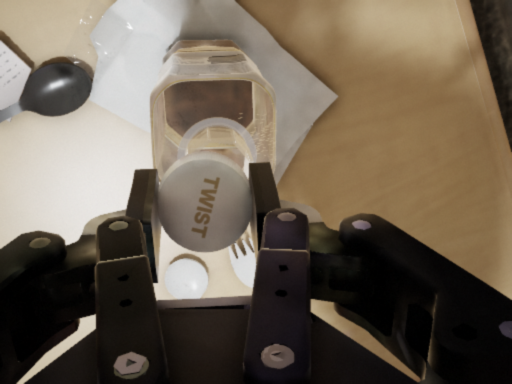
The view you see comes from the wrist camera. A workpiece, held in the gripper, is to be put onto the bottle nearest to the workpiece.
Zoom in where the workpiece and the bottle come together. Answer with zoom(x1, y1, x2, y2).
zoom(140, 110, 310, 280)
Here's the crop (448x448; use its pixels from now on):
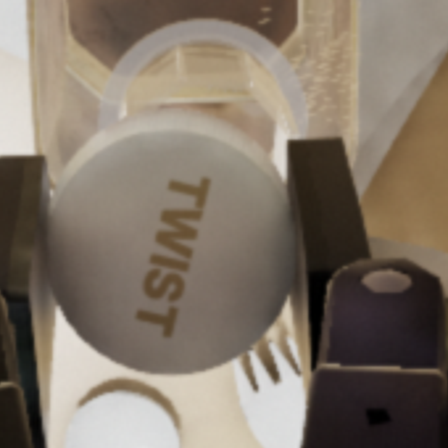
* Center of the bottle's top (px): [210, 162]
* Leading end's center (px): [170, 230]
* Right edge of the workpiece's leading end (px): [292, 218]
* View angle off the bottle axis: 18 degrees
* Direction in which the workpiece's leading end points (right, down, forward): [-0.09, -0.11, 0.99]
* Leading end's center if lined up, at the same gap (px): [217, 211]
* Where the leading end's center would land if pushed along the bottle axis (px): [168, 179]

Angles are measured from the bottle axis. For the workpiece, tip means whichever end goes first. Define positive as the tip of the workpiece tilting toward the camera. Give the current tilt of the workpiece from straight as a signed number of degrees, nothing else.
-14

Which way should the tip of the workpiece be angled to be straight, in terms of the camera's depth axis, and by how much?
Toward the camera, 14°

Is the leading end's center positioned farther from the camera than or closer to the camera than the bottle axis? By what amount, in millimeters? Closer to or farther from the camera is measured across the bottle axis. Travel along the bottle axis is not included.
Farther, 2 mm

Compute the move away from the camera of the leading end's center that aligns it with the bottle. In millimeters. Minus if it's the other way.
-2
